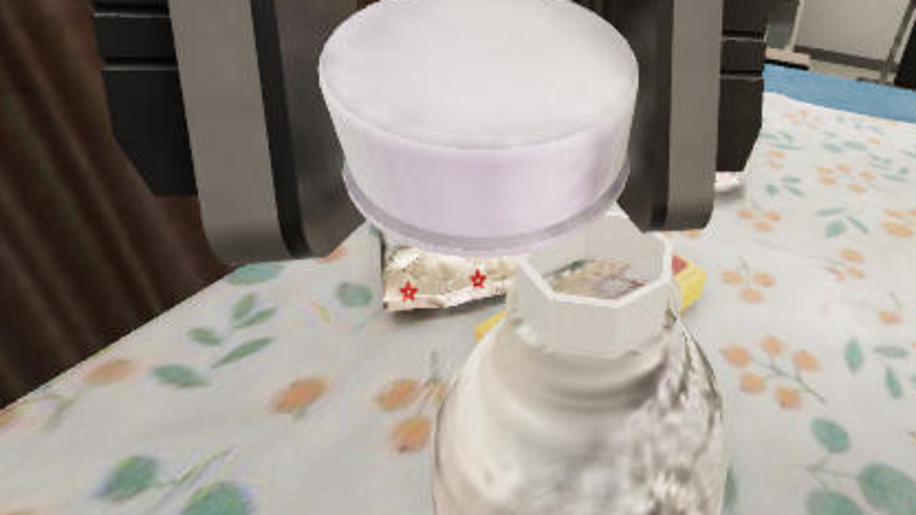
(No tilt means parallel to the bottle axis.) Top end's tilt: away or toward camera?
toward
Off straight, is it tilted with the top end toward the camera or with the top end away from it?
Top toward
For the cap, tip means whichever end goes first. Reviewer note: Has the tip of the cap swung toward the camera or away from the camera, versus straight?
The tip has swung 16° away from the camera.
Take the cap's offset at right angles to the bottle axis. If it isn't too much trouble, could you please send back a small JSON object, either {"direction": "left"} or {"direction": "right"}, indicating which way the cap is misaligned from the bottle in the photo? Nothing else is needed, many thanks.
{"direction": "left"}
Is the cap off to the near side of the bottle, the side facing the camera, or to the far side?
near
